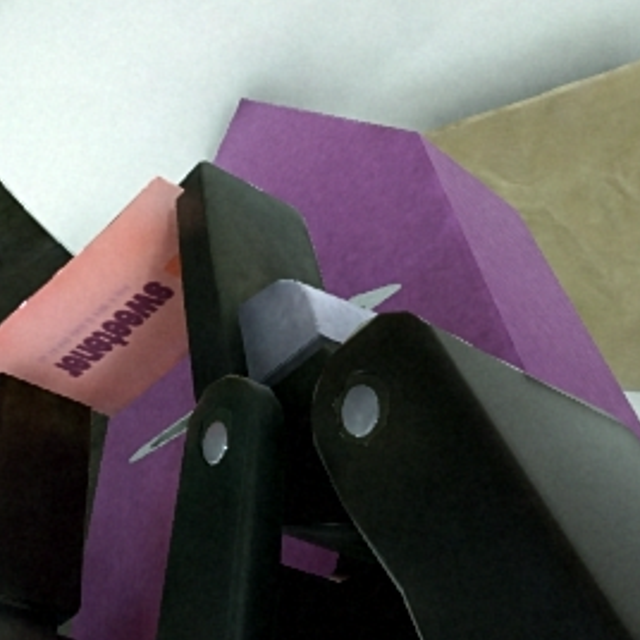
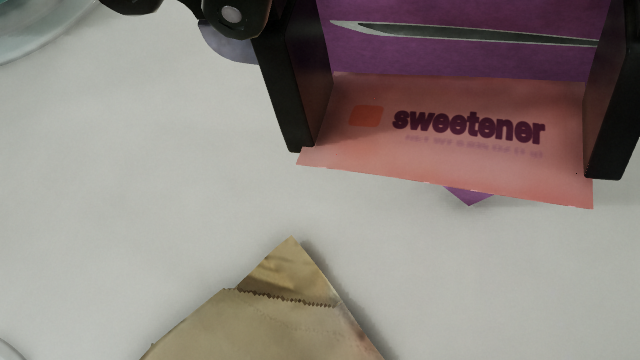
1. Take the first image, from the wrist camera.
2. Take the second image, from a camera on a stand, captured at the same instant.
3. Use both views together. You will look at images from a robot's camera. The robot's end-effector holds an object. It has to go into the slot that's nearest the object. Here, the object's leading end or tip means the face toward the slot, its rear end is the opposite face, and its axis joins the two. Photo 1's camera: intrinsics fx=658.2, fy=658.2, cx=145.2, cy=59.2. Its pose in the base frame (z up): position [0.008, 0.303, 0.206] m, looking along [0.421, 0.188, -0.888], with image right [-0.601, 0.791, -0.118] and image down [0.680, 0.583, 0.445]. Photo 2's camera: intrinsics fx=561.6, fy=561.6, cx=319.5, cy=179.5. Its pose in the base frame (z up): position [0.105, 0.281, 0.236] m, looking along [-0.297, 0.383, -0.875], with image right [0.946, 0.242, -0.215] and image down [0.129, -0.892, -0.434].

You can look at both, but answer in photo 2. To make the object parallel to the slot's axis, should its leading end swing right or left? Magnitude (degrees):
Right, 1.3°
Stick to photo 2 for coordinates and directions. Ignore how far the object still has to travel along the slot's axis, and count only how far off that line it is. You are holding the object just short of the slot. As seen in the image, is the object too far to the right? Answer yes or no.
No
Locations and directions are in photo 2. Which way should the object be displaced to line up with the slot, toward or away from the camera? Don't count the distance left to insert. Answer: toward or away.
away
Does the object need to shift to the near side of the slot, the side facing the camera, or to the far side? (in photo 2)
far
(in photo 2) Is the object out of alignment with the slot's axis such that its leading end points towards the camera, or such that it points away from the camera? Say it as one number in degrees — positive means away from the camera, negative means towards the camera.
9.1
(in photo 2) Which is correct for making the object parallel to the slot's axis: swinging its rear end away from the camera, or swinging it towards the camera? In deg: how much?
Away, 9.1°
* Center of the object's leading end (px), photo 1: [200, 346]
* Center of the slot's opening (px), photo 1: [245, 384]
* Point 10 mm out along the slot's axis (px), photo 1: [207, 359]
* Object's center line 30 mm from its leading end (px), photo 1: [64, 287]
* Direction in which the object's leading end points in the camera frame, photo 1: [0.82, 0.48, 0.31]
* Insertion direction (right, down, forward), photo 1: [0.79, 0.58, 0.19]
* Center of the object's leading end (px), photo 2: [453, 74]
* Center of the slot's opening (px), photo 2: [477, 33]
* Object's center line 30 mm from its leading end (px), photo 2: [437, 172]
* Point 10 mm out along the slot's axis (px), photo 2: [472, 65]
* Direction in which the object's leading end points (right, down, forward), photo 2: [0.24, -0.82, 0.53]
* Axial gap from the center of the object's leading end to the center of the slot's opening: 15.0 mm
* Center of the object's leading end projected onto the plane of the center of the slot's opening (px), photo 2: [461, 27]
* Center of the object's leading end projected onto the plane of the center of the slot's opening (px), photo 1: [259, 385]
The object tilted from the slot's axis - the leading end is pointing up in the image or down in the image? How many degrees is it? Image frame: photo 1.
Up, 7.8°
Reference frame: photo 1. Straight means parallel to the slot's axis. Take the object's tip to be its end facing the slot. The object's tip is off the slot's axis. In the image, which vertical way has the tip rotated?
Up
